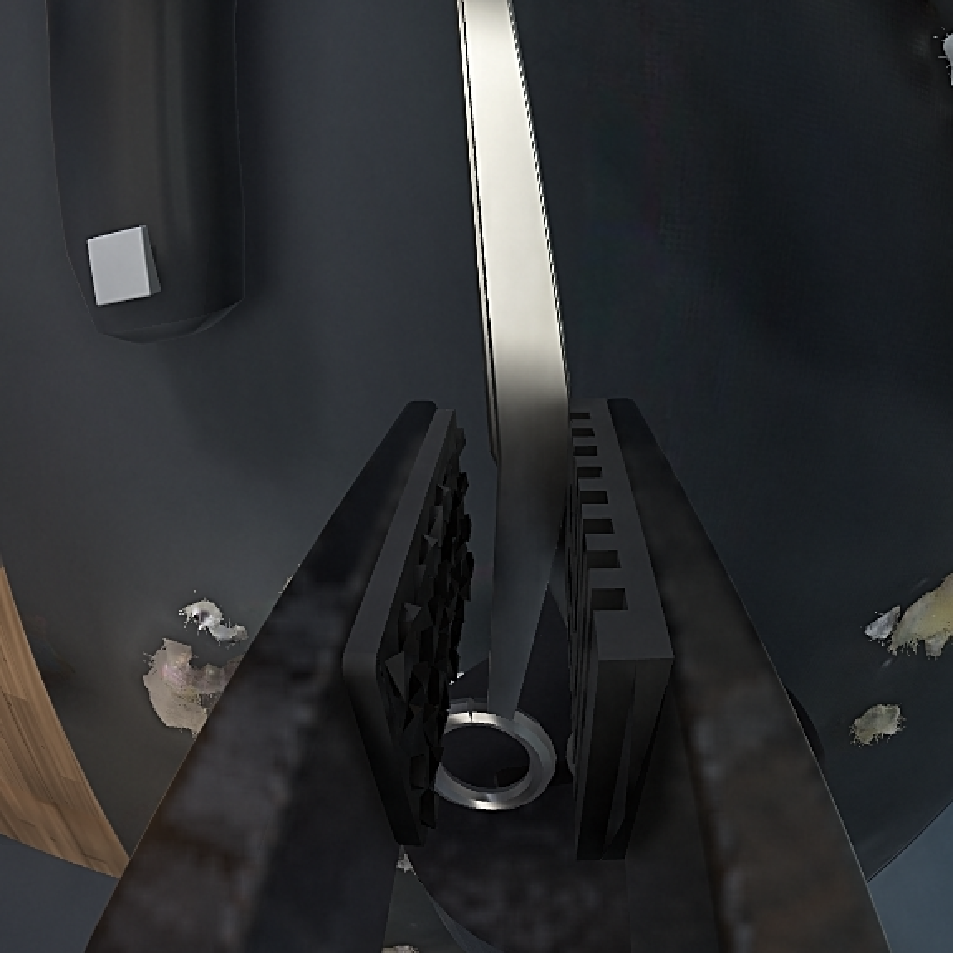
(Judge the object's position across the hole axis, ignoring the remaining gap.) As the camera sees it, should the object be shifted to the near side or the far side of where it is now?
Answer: the far side
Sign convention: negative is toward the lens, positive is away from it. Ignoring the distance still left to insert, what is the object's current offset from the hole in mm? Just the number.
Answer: -17.0
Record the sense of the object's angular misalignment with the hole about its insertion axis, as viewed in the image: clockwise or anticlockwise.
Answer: clockwise
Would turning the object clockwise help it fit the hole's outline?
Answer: No.
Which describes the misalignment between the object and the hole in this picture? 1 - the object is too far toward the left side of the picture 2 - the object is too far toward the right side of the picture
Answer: 1
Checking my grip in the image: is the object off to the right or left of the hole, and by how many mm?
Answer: Left, 9.7 mm
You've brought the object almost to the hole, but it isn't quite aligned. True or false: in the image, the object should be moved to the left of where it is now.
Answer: False
